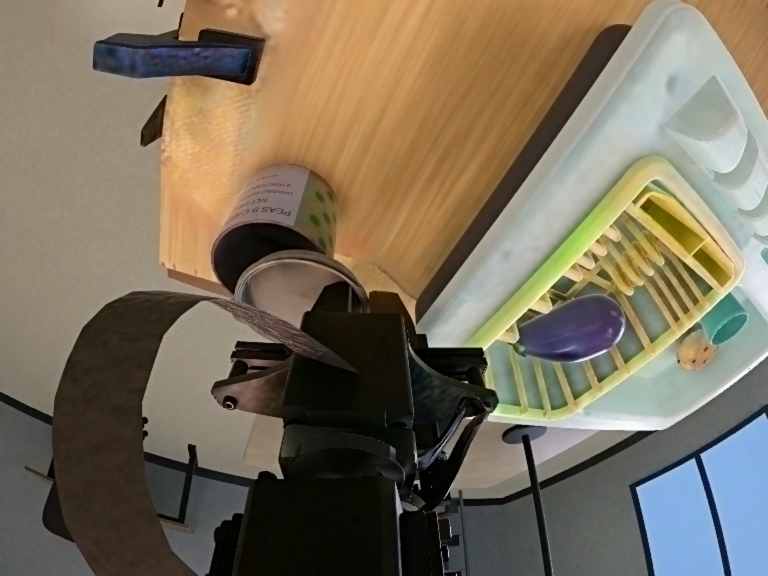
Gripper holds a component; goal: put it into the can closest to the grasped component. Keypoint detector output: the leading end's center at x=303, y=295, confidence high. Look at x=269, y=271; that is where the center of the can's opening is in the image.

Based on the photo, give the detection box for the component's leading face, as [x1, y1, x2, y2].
[245, 249, 363, 333]
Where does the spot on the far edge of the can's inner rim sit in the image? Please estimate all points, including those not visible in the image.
x=263, y=308
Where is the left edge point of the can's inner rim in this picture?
x=213, y=257
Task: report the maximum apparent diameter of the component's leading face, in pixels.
119 px
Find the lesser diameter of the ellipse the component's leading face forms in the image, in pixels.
82 px
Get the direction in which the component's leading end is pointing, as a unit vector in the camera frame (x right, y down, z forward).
[-0.02, -0.70, 0.71]
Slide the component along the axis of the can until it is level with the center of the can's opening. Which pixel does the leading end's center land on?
x=305, y=281
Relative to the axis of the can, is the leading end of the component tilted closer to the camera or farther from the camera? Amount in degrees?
Farther, 0.8°
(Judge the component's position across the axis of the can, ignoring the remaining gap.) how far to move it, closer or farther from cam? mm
closer, 1.3 mm
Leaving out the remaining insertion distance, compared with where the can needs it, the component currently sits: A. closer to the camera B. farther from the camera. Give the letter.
B
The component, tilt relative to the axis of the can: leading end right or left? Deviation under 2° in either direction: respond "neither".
neither
